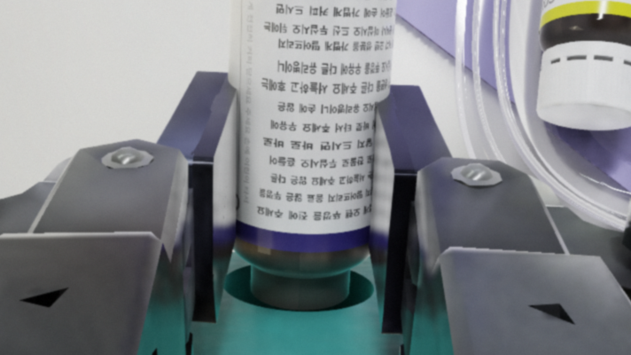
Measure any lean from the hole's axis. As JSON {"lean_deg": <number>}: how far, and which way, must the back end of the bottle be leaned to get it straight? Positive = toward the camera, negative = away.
{"lean_deg": -5}
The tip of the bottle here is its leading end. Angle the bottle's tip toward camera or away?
toward
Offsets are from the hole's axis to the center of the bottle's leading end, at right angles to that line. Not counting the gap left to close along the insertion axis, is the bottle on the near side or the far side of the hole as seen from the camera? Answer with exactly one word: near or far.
near
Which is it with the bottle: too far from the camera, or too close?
Too close to the camera, 4.8 mm.
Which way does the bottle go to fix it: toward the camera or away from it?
Away from the camera, 4.8 mm.
